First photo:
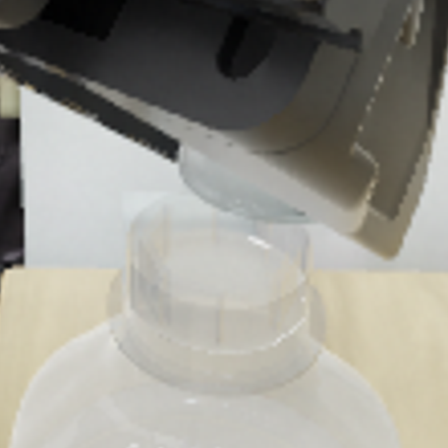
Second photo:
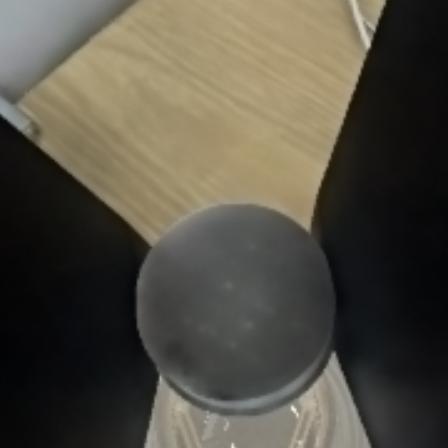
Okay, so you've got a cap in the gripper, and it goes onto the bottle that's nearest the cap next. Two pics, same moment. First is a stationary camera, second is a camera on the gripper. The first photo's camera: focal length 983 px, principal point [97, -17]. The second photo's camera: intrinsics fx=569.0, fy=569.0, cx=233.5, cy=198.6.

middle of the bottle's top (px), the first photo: [220, 241]
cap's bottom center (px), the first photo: [280, 165]
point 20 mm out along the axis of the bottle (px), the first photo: [228, 113]
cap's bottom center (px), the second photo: [240, 314]
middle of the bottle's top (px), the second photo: [245, 404]
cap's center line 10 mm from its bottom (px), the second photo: [234, 296]
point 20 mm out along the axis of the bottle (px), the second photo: [244, 390]
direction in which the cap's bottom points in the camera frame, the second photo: [0.09, 0.41, 0.91]
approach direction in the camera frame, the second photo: [0.02, 0.41, 0.91]
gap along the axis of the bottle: 6.5 mm
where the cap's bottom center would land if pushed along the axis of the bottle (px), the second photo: [241, 323]
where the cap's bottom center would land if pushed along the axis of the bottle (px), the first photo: [277, 204]
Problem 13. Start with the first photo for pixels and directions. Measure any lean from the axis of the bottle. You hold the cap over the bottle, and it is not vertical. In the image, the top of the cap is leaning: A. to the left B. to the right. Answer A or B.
A
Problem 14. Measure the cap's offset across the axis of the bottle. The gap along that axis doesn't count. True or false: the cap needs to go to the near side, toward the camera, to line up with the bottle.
True
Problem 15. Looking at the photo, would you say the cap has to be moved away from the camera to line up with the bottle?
No
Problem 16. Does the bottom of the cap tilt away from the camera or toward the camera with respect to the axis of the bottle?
toward
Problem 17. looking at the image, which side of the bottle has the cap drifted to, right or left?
right
